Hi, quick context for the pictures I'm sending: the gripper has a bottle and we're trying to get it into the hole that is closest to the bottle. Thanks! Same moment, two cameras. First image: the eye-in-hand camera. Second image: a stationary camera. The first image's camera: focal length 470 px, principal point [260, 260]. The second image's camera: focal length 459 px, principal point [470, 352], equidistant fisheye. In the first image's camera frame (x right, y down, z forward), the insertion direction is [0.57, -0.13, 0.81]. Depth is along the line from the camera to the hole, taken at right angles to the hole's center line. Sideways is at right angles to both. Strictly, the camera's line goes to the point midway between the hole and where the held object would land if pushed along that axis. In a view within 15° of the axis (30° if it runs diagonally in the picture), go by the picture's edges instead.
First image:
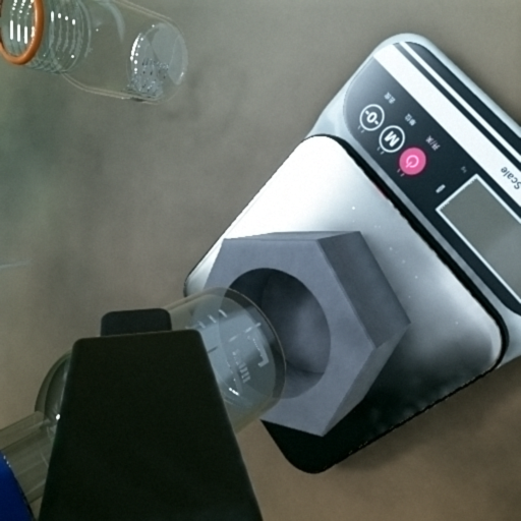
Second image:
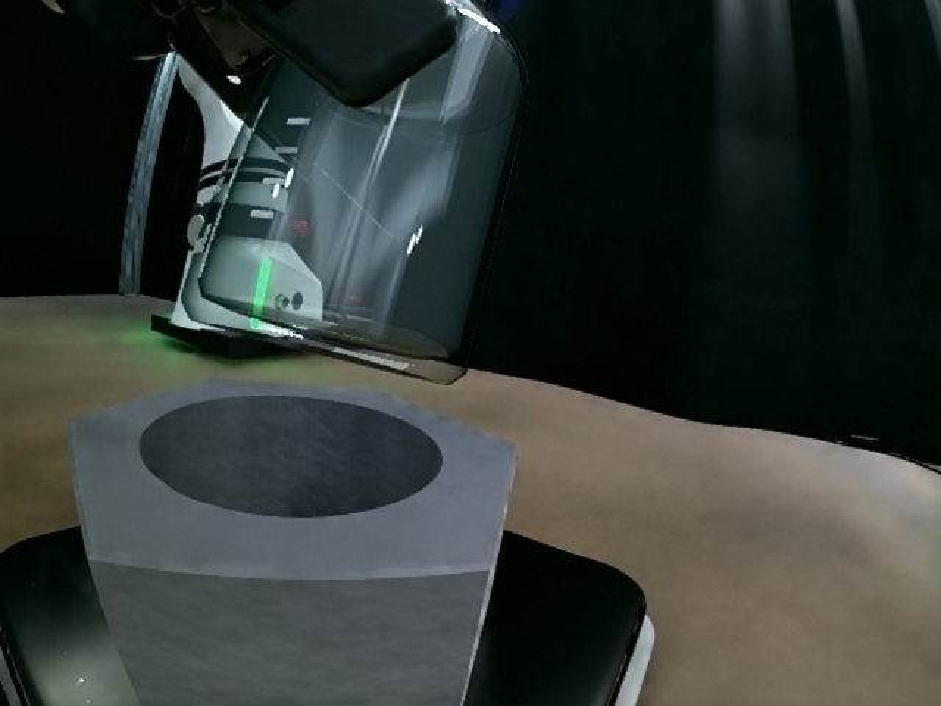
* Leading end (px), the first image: [239, 346]
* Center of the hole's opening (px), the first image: [270, 333]
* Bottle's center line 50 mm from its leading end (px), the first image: [135, 407]
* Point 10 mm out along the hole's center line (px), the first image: [257, 339]
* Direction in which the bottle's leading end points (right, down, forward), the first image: [0.68, -0.29, 0.67]
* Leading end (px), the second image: [319, 353]
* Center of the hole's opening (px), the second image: [290, 438]
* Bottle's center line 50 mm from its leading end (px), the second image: [390, 119]
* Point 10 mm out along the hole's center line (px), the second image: [292, 387]
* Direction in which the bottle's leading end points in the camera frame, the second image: [-0.23, 0.97, -0.08]
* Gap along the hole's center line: 16.3 mm
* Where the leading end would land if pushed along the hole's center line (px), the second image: [313, 436]
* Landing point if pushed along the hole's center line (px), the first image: [261, 336]

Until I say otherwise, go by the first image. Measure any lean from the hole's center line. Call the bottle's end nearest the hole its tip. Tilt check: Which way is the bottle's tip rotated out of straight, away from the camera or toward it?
The tip is rotated 13.2° toward the camera.

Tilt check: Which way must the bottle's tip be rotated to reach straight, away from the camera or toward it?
The tip must be rotated 13.2° away from the camera.

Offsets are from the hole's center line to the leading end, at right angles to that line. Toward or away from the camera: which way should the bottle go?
Toward the camera

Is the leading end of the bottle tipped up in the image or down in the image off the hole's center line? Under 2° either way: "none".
Up
